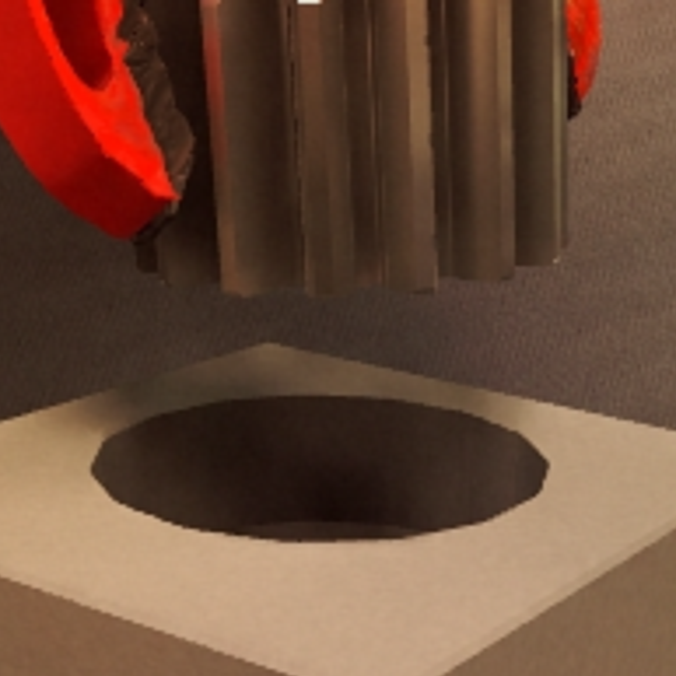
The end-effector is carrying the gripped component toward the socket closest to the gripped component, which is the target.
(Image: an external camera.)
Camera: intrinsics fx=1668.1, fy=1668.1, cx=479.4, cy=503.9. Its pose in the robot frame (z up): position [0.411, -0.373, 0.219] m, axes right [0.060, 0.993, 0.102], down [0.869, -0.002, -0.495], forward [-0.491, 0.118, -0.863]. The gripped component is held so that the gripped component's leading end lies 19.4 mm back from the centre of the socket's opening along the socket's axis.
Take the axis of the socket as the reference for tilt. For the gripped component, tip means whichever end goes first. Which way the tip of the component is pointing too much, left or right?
It points too much to the right.

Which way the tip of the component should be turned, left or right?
It should be turned to the left.

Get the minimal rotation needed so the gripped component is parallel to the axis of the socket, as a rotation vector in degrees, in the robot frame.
[-3, 1, -2]

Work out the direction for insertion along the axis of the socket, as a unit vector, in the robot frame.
[0.64, 0.00, -0.77]

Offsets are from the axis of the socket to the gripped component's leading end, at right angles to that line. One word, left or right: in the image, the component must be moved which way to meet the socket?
left

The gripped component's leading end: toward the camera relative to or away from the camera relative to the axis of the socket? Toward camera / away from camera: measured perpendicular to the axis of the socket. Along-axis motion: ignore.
away

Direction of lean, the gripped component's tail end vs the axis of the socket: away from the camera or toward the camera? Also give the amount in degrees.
1° away

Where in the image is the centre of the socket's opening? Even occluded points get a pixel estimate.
(322, 459)

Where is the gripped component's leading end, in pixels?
(354, 254)

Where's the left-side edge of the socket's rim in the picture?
(91, 456)

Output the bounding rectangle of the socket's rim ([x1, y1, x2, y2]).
[92, 394, 546, 541]

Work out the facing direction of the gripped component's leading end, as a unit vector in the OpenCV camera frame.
[0.03, 0.94, 0.33]

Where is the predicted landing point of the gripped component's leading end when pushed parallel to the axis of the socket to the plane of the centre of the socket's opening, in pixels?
(351, 440)

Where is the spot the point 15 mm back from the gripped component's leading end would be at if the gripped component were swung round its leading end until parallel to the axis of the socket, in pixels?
(356, 99)
